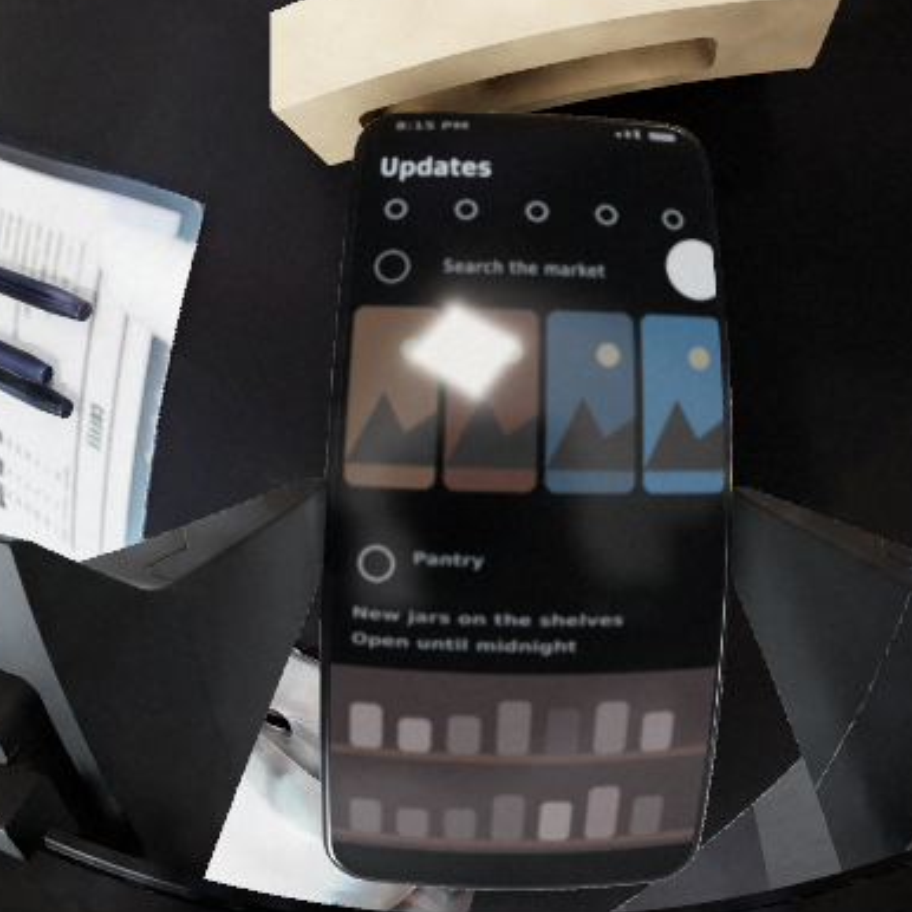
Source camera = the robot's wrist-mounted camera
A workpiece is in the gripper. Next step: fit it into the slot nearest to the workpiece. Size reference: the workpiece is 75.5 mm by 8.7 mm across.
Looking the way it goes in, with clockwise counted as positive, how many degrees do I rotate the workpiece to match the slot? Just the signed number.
-13
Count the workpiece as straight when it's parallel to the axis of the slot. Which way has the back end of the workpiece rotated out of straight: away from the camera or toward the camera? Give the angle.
Toward the camera, 4°
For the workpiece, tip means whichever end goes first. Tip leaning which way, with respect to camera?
Away from the camera.
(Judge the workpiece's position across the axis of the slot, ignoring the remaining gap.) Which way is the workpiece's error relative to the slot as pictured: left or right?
Left
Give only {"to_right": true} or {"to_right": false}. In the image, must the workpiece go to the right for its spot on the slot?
{"to_right": true}
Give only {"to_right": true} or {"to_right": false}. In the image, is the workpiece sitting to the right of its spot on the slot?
{"to_right": false}
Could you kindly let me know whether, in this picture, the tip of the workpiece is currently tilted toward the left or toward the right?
The tip is tilted toward the right.
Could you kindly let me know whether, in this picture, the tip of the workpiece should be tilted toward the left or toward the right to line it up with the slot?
The tip should be tilted toward the left.
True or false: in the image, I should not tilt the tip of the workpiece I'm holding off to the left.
False
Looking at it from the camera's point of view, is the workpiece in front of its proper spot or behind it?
behind
